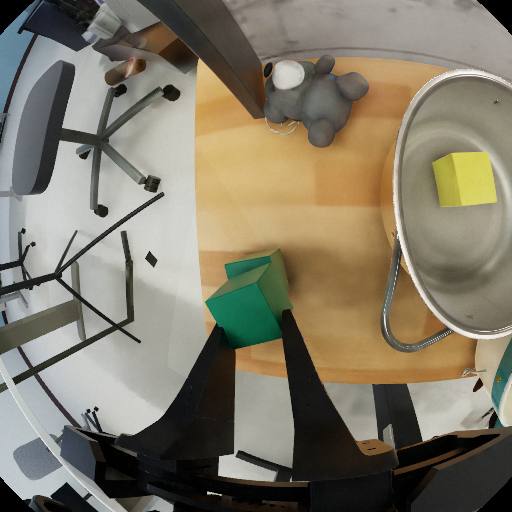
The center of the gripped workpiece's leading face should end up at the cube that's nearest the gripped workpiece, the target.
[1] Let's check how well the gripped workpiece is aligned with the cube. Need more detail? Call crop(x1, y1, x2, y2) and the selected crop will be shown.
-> crop(190, 220, 350, 380)
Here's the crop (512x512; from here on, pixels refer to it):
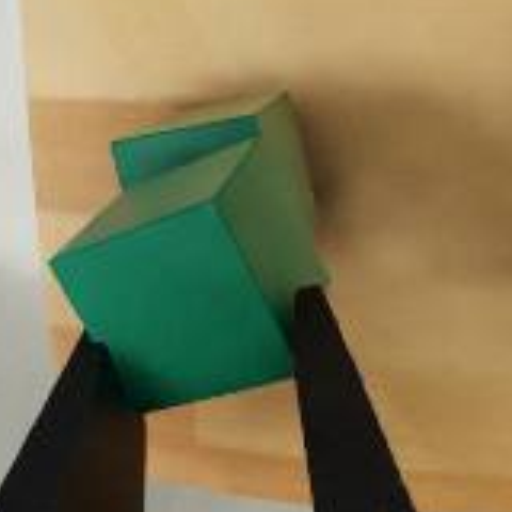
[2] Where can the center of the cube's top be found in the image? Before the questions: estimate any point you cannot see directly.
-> (196, 206)
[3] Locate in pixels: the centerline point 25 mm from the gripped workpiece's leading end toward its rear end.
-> (179, 306)
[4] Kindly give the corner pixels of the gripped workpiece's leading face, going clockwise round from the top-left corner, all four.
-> (120, 191), (262, 133), (333, 280), (192, 324)
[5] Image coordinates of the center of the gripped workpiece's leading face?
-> (224, 236)
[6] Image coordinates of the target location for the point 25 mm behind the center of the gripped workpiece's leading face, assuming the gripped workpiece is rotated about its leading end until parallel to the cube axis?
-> (174, 291)
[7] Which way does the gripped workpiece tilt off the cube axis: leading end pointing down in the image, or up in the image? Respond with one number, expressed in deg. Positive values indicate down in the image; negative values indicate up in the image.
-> -5.4
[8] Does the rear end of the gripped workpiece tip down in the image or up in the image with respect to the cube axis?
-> Down
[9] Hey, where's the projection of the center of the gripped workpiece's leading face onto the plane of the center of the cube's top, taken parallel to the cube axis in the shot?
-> (231, 228)
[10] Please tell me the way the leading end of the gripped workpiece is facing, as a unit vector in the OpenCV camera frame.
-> [0.28, -0.27, 0.92]
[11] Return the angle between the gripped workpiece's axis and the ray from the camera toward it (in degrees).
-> 29.6°
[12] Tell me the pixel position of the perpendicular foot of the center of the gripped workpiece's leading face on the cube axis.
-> (188, 213)
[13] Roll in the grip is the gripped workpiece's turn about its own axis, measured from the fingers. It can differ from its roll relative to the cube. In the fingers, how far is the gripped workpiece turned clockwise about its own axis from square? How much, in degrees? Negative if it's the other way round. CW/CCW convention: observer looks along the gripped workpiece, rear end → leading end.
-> -10.8
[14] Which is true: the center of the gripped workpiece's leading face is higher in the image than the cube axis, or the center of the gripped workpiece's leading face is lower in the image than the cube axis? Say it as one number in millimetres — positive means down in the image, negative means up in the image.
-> 3.6
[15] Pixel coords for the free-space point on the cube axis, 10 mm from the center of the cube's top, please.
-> (177, 223)
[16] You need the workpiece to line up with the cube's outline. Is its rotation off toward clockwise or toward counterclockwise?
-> It's off toward counterclockwise.
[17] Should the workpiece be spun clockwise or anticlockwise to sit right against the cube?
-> clockwise
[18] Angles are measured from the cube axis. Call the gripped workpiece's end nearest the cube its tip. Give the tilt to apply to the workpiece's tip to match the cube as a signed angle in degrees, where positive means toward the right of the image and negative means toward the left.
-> +1.9°
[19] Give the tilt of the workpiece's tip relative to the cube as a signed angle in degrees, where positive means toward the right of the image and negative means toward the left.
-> -1.9°
